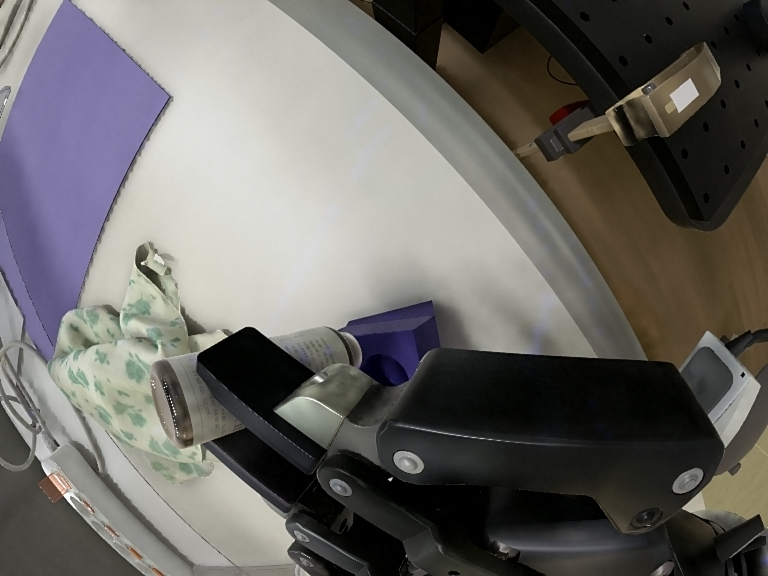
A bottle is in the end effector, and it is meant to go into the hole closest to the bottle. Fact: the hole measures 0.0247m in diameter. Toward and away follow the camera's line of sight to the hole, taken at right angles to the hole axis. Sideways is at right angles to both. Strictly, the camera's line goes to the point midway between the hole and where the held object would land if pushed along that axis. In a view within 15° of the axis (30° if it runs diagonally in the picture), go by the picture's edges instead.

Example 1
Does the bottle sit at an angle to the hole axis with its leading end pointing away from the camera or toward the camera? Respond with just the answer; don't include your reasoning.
Toward

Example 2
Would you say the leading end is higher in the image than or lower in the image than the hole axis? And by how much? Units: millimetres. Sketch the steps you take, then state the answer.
Leading end at (345, 352), hole at (383, 380)
Gap along the axis ≈ 20.1 mm
Pushed straight in, it lands at (371, 338)
Its miss has a component of 41.7 px up in the image
Scale that way ≈ 2.32 px/mm
Offset = 41.7 / 2.32 = 18.0 mm
So: Higher, 18.0 mm

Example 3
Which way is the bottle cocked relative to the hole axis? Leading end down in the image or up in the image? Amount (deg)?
Down, 8°
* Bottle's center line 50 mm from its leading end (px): (226, 389)
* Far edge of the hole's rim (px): (364, 392)
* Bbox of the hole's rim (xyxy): [359, 354, 409, 406]
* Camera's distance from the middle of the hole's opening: 14.9 cm
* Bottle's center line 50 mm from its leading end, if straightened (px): (243, 406)
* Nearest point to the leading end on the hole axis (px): (359, 400)
